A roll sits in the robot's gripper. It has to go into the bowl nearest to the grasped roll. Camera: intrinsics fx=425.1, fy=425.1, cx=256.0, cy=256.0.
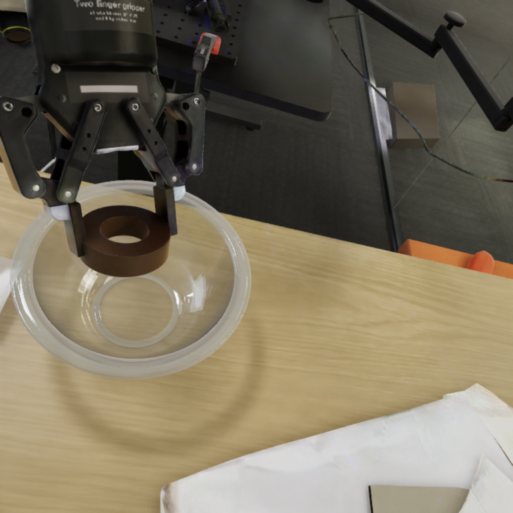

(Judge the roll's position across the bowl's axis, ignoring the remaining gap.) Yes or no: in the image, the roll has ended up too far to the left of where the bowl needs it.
Yes

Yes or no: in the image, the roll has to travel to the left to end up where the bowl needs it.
No

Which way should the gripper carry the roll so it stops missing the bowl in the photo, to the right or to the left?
It should carry it to the right.

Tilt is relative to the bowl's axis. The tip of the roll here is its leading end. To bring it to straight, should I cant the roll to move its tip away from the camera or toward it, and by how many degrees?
Tip away from the camera, 18°

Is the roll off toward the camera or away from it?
away
